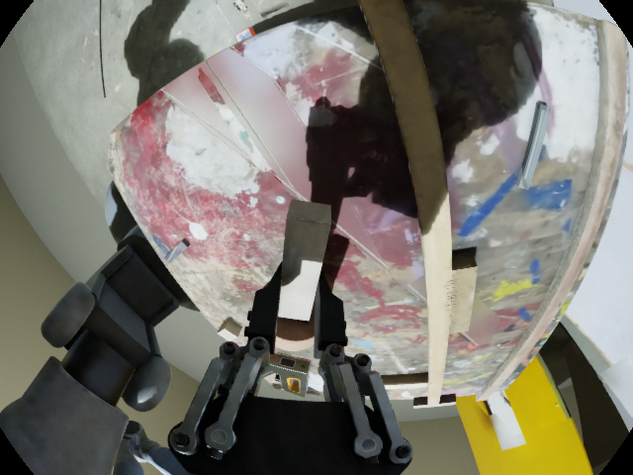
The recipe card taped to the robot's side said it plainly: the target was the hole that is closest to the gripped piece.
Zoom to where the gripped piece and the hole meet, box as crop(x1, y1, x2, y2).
crop(210, 230, 380, 400)
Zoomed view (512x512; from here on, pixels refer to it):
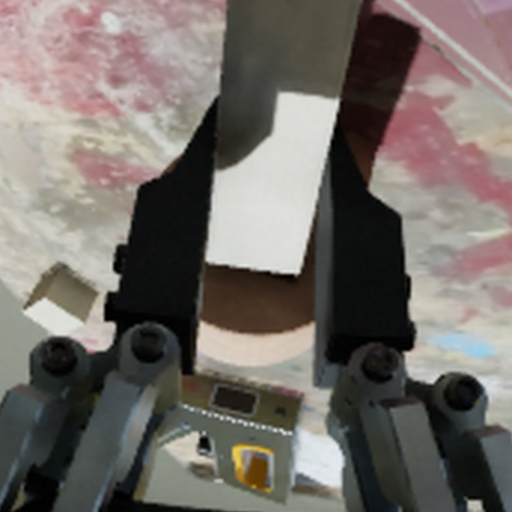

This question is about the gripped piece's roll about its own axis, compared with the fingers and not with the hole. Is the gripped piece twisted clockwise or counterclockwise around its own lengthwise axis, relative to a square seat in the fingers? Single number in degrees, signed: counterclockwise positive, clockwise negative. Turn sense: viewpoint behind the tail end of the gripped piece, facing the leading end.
-3

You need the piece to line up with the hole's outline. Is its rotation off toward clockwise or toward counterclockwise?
It's off toward counterclockwise.

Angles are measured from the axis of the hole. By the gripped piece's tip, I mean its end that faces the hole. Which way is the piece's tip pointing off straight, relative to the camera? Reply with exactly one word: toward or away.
toward

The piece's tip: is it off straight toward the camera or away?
Toward, by 16°.

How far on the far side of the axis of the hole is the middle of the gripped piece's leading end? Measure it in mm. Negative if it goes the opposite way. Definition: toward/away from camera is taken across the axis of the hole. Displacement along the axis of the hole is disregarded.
-4

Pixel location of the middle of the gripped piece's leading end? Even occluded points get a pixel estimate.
(256, 238)

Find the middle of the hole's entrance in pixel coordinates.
(256, 227)

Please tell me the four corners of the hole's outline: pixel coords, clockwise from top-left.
(219, 173), (319, 201), (296, 284), (190, 253)

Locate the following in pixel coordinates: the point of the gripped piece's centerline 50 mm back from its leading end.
(279, 87)

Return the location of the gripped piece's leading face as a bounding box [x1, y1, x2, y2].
[205, 202, 304, 275]

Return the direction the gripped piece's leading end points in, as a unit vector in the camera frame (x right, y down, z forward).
[-0.15, 0.79, 0.59]

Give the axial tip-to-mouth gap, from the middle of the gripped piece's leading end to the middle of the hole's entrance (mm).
4 mm

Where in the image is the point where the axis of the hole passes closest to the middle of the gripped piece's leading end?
(257, 221)

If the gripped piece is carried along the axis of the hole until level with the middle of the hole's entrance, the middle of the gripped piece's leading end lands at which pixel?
(255, 244)

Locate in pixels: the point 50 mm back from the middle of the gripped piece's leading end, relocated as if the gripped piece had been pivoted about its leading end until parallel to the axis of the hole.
(272, 142)

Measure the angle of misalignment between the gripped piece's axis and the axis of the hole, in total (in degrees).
16 deg
